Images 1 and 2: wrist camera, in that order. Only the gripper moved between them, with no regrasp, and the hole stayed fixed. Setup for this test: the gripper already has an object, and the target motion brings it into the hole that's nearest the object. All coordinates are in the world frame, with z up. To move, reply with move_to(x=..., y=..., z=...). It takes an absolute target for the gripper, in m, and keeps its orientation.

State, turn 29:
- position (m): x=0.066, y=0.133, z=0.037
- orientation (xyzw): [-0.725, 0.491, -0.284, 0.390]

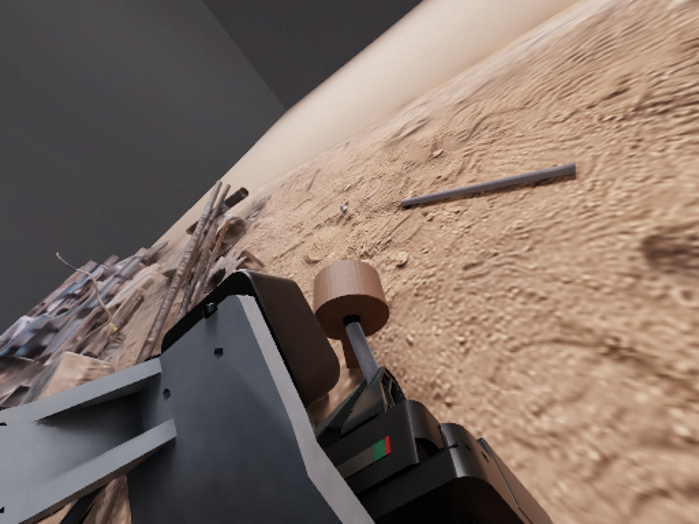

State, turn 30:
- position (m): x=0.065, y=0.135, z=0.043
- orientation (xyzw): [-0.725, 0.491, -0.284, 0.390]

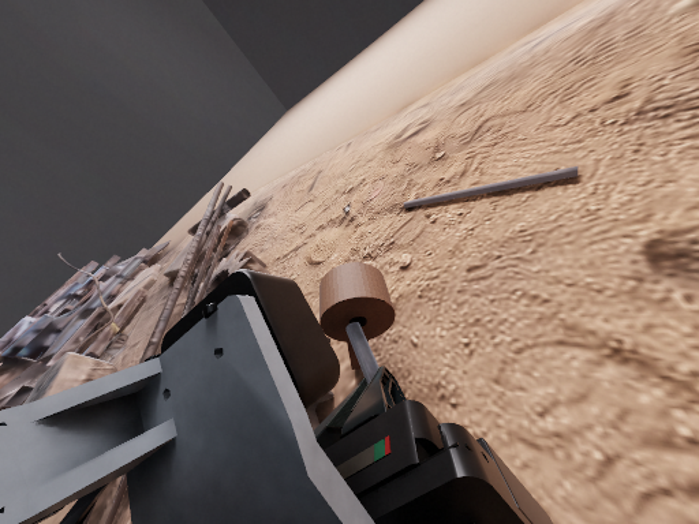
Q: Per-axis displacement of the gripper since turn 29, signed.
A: x=-0.001, y=0.002, z=0.006
